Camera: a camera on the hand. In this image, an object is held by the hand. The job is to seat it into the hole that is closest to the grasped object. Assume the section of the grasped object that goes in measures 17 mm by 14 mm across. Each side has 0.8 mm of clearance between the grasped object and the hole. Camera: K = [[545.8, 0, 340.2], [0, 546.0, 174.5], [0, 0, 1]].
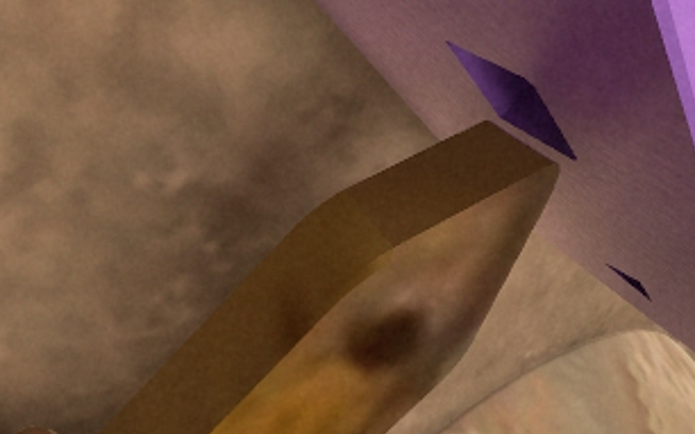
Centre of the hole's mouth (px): (512, 102)
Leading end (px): (526, 143)
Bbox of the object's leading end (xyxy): [487, 114, 568, 174]
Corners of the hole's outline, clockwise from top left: (444, 40), (531, 80), (580, 164), (499, 117)
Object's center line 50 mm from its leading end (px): (271, 404)
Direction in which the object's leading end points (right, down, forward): [0.68, -0.73, -0.08]
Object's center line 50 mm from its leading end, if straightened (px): (275, 415)
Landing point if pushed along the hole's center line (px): (539, 128)
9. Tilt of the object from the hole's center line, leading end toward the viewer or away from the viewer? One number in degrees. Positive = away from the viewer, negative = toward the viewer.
-2
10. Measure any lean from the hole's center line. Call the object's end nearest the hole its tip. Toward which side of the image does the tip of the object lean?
Right
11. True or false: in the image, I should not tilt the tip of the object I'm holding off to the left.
False
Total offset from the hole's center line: 5 mm
